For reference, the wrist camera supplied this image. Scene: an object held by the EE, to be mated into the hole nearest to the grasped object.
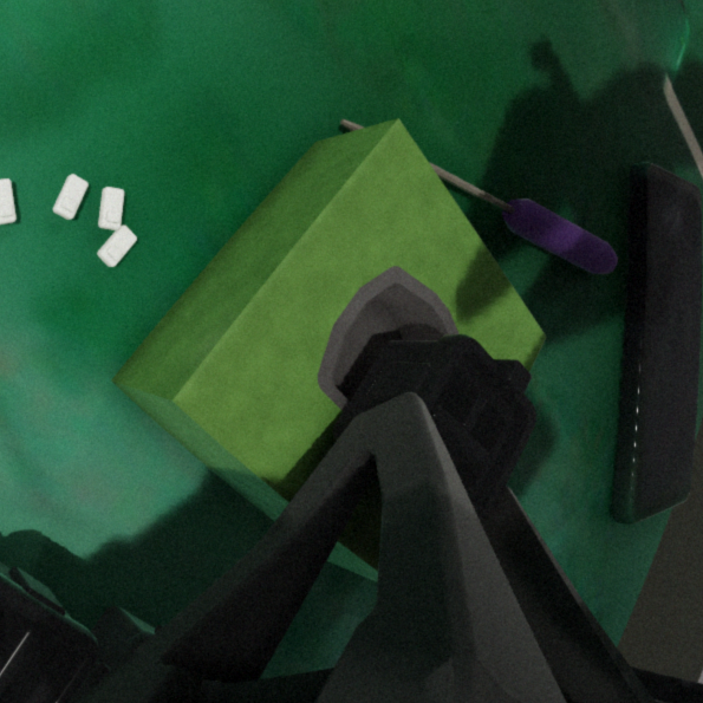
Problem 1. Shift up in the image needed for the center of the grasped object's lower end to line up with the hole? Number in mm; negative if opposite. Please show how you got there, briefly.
Leading end at (398, 419), hole at (401, 369)
Gap along the axis ≈ 1.8 mm
Pushed straight in, it lands at (392, 419)
Its miss has a component of 50.1 px down in the image
Scale that way ≈ 4.47 px/mm
Offset = 50.1 / 4.47 = 11.2 mm
So: 11.2
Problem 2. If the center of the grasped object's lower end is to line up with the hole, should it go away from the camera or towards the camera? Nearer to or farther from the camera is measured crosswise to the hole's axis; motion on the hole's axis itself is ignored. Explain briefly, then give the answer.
Leading end at (398, 419), hole at (401, 369)
Gap along the axis ≈ 1.8 mm
Pushed straight in, it lands at (392, 419)
Its miss has a component of 2.5 px towards the camera
Scale that way ≈ 3.27 px/mm
Offset = 2.5 / 3.27 = 0.8 mm
So: away
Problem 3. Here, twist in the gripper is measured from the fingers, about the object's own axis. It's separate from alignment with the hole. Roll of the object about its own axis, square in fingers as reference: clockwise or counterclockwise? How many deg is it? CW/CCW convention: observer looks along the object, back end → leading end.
counterclockwise, 2°
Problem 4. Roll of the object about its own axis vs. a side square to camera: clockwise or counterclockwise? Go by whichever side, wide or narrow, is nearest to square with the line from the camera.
clockwise
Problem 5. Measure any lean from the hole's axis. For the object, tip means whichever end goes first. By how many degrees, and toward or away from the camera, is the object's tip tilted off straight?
4 degrees, away from the camera.
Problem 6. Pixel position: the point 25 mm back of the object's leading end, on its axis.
(481, 431)
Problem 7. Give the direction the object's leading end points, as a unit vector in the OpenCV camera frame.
[-0.66, 0.14, 0.73]
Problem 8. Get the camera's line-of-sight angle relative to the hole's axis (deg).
44°
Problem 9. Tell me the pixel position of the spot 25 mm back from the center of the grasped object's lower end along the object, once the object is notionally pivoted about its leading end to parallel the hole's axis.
(487, 433)
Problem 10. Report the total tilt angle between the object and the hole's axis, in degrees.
4°
